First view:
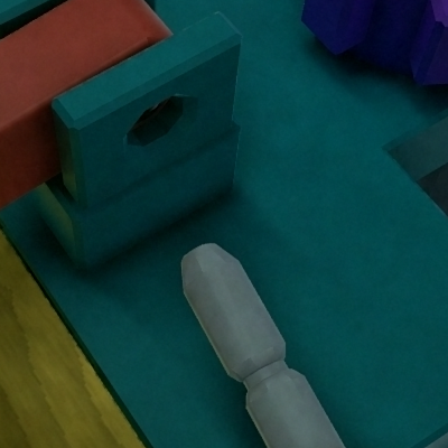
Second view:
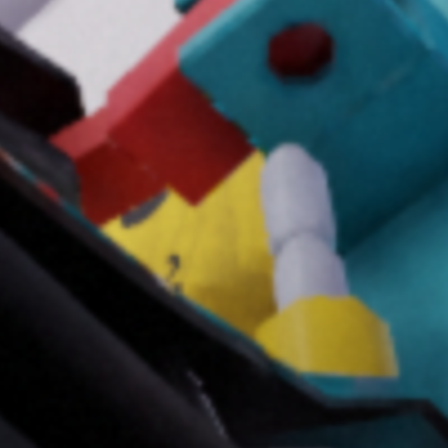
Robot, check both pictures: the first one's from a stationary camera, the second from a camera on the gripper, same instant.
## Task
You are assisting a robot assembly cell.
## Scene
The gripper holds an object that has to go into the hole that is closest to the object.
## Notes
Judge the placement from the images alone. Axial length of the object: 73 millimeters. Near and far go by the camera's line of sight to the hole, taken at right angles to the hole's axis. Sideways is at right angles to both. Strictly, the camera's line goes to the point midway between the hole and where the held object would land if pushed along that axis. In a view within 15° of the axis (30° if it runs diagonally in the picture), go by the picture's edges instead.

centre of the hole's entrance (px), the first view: [160, 127]
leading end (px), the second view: [288, 159]
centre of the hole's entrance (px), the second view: [303, 59]
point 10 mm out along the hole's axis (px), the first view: [199, 177]
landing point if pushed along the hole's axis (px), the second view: [277, 94]

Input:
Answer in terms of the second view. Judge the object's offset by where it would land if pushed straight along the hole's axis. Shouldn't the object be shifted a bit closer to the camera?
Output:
Yes

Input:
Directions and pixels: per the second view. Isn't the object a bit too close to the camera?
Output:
No

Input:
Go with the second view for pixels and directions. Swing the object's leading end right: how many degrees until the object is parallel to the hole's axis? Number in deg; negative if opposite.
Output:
0
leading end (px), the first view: [197, 252]

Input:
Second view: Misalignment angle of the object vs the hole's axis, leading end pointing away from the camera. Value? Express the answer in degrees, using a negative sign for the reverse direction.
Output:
-10
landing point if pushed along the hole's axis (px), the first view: [124, 153]
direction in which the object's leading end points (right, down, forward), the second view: [-0.11, -0.55, 0.83]
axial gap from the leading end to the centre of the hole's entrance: 19 mm
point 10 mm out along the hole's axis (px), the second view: [309, 91]
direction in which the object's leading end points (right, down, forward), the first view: [-0.43, -0.85, 0.31]

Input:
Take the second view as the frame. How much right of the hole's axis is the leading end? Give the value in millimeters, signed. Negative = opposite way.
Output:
-4

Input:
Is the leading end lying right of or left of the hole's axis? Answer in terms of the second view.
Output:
left

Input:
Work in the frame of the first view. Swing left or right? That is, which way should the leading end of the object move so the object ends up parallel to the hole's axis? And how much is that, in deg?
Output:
7 degrees left

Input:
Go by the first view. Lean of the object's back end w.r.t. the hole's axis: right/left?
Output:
left
